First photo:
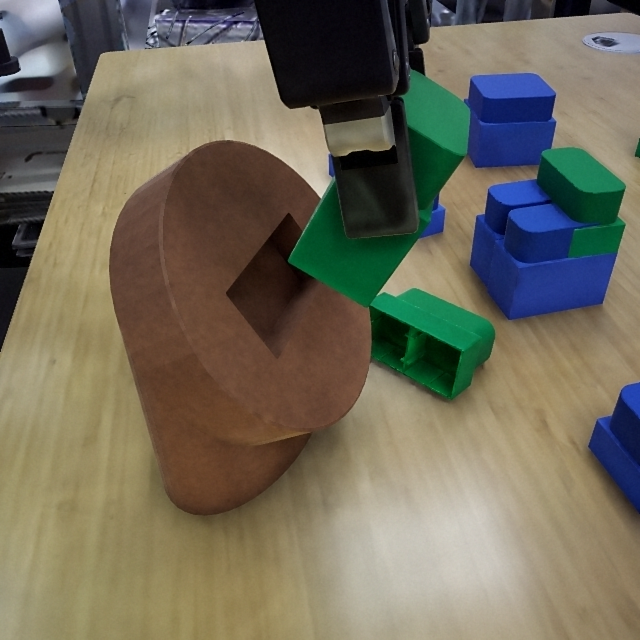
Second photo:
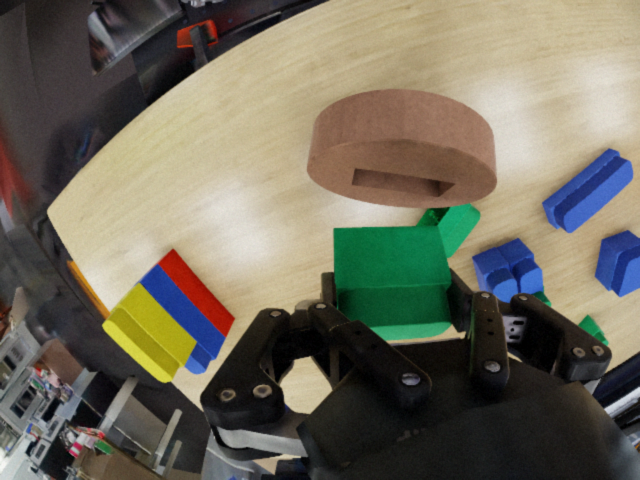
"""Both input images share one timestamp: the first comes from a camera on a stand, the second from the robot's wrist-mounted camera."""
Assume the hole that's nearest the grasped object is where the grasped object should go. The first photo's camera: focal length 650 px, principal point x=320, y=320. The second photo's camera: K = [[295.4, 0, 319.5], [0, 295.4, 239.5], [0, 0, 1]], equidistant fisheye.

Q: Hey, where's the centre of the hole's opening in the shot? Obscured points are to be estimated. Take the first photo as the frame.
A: x=283, y=280
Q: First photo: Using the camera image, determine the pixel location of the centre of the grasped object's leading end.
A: x=344, y=243
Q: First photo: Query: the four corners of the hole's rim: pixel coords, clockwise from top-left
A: x=288, y=211, x=330, y=270, x=277, y=359, x=225, y=293
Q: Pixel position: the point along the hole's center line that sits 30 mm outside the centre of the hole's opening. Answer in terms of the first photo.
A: x=339, y=256
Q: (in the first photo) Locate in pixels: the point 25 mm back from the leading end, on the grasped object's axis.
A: x=379, y=190
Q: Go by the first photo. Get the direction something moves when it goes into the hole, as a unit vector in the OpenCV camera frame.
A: [-0.77, 0.29, 0.57]
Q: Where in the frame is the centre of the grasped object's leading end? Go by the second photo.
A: x=384, y=241
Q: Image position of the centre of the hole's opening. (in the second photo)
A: x=401, y=183
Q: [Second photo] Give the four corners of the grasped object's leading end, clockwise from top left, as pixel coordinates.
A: x=333, y=227, x=438, y=225, x=426, y=253, x=333, y=256
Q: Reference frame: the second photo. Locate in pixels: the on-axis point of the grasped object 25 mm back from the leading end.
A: x=389, y=277
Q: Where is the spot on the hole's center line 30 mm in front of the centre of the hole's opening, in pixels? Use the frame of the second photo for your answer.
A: x=398, y=227
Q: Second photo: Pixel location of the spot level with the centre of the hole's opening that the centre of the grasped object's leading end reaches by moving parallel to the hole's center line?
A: x=389, y=178
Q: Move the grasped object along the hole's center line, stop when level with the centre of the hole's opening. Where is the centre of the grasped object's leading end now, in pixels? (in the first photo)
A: x=264, y=280
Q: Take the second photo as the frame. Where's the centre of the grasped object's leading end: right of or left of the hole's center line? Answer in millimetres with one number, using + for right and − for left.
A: -8.0
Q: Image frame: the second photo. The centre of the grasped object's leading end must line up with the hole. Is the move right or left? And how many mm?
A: 8.0 mm right
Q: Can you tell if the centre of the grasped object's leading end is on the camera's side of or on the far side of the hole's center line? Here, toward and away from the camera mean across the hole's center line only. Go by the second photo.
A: Camera's side
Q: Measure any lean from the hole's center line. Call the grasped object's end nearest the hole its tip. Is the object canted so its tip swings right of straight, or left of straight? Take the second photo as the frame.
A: Left
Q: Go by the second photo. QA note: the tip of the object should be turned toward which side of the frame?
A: Right
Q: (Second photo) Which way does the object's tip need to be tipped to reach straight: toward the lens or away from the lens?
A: Toward the lens, by 26°.
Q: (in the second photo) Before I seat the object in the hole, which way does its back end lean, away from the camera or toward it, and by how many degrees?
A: Toward the camera, by 26 degrees.
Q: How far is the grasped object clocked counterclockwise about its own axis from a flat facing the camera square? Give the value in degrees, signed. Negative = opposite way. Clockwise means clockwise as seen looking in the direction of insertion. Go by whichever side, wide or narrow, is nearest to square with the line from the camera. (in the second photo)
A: -12
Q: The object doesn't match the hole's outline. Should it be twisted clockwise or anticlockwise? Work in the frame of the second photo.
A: clockwise
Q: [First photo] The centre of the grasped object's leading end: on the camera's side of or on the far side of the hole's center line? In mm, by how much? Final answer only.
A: 11.3 mm to the camera's side
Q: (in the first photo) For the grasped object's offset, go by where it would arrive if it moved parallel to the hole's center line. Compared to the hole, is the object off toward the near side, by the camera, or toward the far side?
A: Toward the near side, 11.3 mm.
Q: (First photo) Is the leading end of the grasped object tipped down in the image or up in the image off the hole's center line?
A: Down
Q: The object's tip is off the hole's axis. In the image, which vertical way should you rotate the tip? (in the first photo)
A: Up
